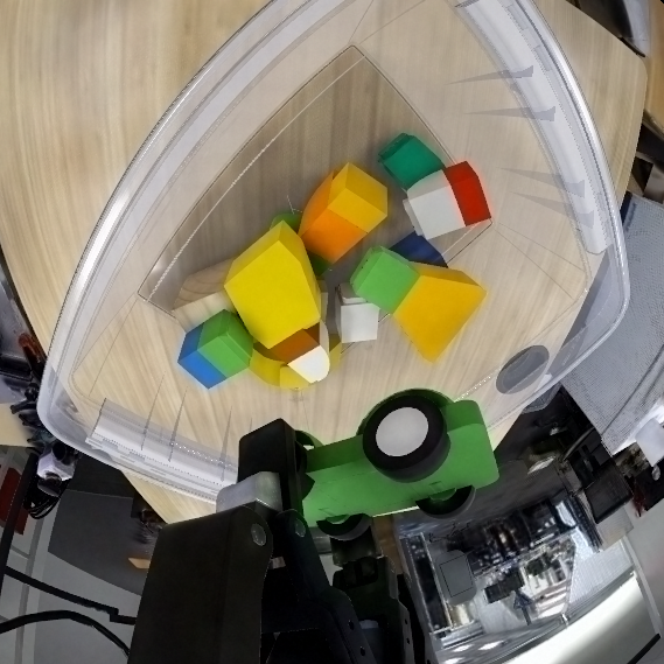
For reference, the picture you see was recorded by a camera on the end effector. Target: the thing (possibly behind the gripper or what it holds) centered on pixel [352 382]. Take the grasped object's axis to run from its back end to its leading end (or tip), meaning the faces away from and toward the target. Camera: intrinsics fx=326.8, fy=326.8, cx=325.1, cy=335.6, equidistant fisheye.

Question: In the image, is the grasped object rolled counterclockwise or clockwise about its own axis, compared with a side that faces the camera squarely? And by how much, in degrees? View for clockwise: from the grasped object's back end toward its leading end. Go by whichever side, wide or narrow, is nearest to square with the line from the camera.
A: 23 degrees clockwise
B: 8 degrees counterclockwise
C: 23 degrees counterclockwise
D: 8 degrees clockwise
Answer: C

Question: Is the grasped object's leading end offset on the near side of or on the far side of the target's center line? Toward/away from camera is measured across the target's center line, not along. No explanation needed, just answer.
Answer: Far side

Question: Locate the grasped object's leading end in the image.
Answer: [366, 444]

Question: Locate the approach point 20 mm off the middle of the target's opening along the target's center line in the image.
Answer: [361, 417]

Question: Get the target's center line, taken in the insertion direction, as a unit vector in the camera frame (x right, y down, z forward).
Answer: [-0.13, -0.61, 0.78]

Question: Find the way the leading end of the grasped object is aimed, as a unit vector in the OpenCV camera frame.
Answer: [0.02, -0.64, 0.77]

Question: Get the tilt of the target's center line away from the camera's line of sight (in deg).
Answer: 48 degrees

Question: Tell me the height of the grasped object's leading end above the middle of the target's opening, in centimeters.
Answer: 2.71 cm

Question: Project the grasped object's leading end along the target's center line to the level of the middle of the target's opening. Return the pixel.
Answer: [354, 396]

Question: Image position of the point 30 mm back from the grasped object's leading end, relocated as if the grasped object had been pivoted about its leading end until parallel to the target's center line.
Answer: [383, 510]
